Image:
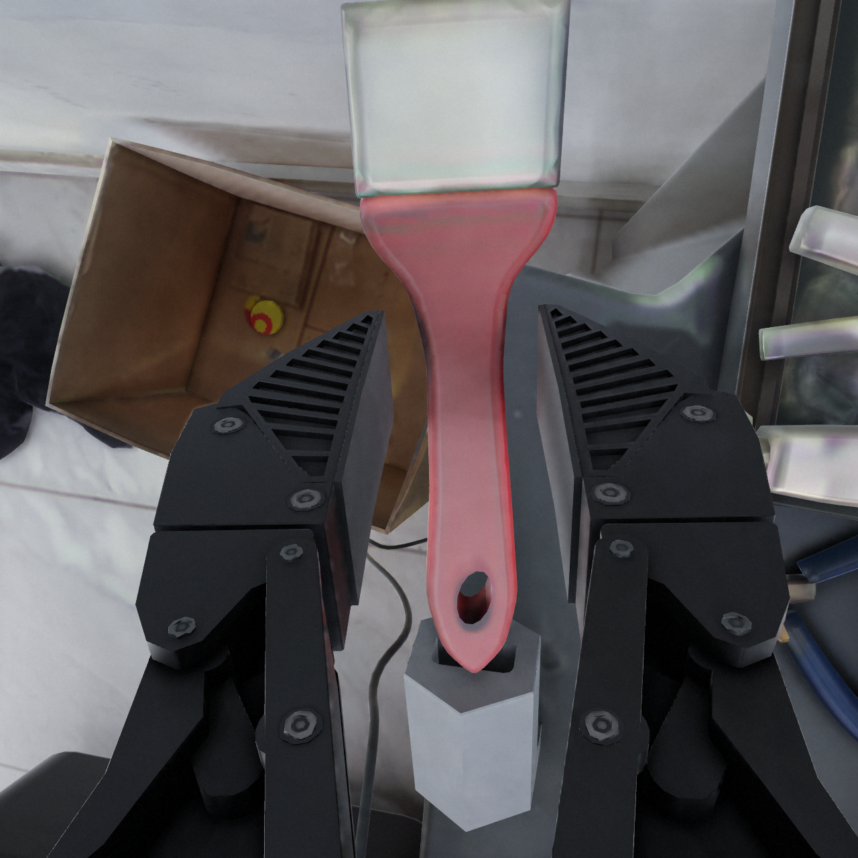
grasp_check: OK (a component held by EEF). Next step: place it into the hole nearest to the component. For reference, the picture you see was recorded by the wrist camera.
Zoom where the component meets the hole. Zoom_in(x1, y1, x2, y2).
zoom_in(280, 460, 660, 840)
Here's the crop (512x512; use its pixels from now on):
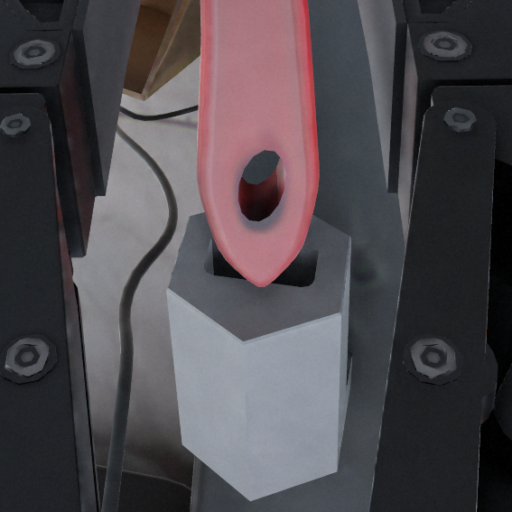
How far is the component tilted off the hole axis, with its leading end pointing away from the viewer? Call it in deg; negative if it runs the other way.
0
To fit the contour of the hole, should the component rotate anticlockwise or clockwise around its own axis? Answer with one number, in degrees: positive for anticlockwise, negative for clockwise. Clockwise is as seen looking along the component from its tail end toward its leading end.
-11
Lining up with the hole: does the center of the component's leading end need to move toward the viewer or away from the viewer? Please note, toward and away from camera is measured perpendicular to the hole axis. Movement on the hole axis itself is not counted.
away
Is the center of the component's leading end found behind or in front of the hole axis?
in front
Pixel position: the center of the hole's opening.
(260, 261)
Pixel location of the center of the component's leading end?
(260, 272)
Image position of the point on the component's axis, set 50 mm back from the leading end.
(255, 89)
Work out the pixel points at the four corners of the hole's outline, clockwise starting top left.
(211, 235), (319, 249), (312, 289), (201, 273)
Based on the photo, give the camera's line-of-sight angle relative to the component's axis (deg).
42 degrees
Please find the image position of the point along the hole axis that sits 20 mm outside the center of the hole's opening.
(258, 197)
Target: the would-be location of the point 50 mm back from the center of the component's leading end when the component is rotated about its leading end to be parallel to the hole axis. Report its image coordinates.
(254, 90)
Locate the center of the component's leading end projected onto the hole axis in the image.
(259, 232)
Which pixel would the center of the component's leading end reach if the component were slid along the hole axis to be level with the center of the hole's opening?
(261, 302)
